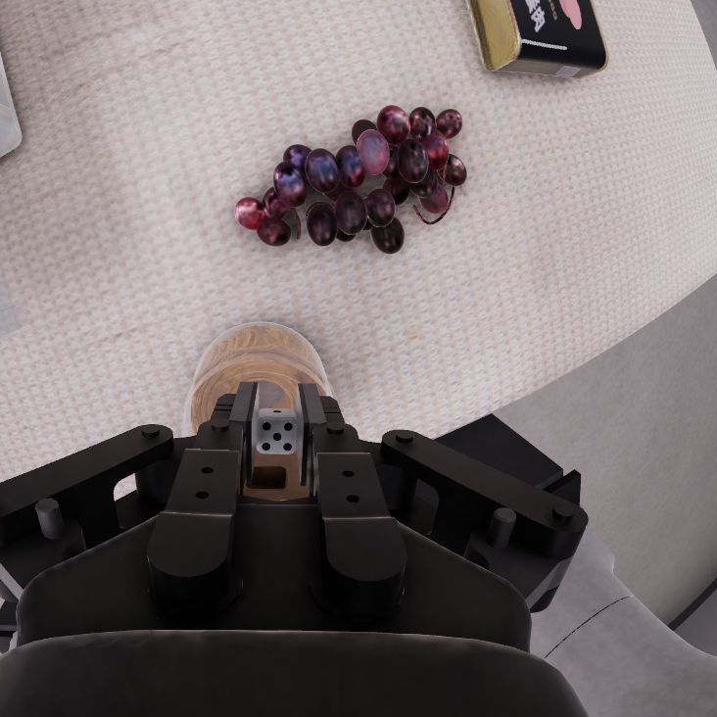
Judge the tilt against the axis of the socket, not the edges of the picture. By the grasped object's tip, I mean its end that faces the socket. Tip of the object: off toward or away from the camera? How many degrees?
Toward, 10°

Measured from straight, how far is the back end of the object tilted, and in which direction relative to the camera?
10°, away from the camera

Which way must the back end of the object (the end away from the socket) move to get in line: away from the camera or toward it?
Toward it

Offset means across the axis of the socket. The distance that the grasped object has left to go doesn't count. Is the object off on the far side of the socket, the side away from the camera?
Yes

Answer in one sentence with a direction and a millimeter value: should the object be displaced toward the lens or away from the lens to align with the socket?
It should be displaced 4.4 mm toward the lens.

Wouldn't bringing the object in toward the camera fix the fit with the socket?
Yes

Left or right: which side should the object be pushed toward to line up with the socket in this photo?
left

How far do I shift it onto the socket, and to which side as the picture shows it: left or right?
3.5 mm to the left
